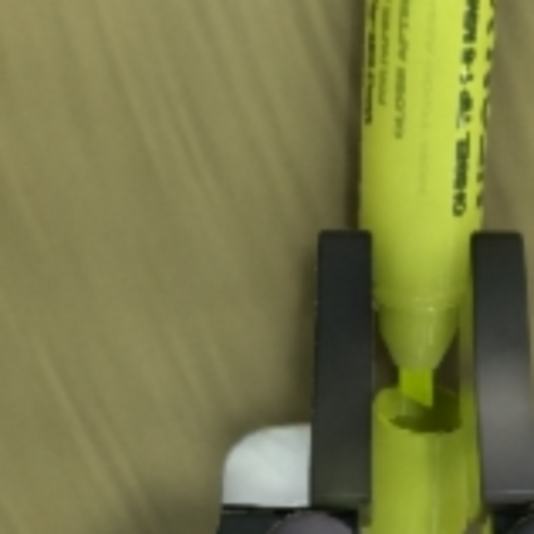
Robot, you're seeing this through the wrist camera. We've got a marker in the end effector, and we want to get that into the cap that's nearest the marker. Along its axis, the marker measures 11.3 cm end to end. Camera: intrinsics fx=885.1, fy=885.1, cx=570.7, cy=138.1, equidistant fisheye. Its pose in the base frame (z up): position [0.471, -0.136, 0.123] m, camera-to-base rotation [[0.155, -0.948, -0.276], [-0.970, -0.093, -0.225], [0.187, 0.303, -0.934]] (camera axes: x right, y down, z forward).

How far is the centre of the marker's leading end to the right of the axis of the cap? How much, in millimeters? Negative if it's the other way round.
+0.1
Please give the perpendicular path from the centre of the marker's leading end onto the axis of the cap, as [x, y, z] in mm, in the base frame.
[0.0, 0.1, -0.1]
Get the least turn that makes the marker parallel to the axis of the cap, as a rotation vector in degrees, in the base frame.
[0, -1, -4]
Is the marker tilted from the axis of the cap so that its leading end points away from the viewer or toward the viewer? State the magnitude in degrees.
0°
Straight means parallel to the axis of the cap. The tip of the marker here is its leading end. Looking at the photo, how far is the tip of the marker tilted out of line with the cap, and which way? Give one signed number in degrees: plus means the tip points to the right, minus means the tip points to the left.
4°
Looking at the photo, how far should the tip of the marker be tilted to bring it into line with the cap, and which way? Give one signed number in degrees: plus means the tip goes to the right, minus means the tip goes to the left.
-4°
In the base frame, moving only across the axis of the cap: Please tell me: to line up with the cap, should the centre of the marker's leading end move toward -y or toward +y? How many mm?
0.1 mm +y
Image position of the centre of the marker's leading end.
(422, 403)
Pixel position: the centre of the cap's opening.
(421, 407)
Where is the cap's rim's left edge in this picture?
(378, 403)
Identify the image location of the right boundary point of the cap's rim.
(463, 412)
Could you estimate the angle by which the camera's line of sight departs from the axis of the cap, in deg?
56
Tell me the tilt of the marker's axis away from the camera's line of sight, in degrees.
56
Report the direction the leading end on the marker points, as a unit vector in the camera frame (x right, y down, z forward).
[-0.09, 0.96, 0.27]
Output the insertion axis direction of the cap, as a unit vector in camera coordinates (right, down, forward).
[-0.15, 0.95, 0.27]
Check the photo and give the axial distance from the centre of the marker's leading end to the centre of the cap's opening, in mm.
1.0
